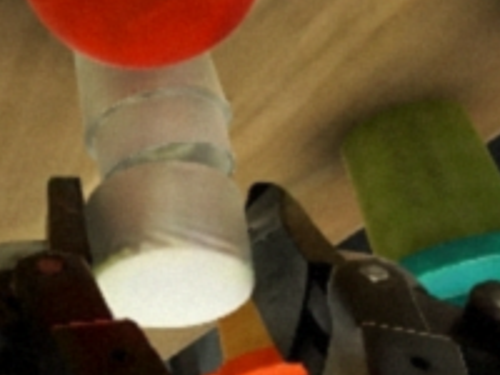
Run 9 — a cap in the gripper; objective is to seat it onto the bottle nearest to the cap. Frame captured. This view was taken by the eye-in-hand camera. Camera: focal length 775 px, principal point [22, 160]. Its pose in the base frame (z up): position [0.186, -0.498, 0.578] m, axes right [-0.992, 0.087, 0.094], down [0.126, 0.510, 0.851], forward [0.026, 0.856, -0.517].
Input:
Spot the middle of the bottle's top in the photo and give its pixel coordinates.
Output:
[168, 178]
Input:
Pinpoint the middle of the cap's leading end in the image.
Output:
[162, 209]
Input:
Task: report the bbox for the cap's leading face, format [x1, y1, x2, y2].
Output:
[84, 160, 241, 250]
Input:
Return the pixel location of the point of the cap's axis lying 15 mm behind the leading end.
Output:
[169, 271]
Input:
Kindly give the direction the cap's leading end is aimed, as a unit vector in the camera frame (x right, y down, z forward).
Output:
[0.02, -0.78, 0.62]
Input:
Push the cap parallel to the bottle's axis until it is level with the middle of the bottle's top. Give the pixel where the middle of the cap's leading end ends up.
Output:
[155, 174]
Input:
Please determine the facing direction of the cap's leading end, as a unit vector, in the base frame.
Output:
[-0.10, 0.13, -0.99]
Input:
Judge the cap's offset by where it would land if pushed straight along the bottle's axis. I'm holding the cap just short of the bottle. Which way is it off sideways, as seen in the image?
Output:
Left.
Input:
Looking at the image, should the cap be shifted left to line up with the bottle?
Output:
No
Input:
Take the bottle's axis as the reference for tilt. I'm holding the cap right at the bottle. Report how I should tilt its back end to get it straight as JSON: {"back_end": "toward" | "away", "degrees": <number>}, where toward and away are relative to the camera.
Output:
{"back_end": "away", "degrees": 8.6}
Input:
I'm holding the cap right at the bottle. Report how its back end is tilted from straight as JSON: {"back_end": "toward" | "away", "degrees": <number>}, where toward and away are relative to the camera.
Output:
{"back_end": "toward", "degrees": 8.6}
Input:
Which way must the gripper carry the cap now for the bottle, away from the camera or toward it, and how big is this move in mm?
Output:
Away from the camera, 3.1 mm.
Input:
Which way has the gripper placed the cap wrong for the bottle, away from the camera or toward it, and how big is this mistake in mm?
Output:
Toward the camera, 3.1 mm.
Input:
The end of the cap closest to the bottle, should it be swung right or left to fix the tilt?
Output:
It should be swung left.
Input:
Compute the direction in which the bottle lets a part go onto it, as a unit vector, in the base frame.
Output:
[0.00, 0.00, -1.00]
